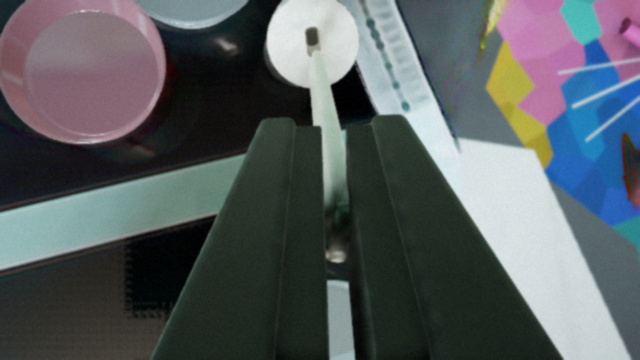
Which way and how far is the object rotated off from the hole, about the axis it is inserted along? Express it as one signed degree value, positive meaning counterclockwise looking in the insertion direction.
-15.6°
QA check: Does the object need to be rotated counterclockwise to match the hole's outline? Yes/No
Yes
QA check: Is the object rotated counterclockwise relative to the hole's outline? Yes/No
No
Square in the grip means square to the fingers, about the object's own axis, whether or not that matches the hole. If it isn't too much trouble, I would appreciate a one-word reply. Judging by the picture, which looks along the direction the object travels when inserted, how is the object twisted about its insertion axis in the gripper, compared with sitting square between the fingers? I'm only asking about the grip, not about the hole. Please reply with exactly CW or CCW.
CW
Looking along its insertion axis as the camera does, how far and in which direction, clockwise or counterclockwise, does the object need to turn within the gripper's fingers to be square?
It needs to turn 12.1° counterclockwise in the fingers.
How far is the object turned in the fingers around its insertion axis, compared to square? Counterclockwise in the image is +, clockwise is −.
-12.1°
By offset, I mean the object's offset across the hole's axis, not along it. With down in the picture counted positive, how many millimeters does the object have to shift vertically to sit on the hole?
-3.4 mm
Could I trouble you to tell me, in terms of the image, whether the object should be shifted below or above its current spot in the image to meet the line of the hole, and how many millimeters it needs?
Above, 3.4 mm
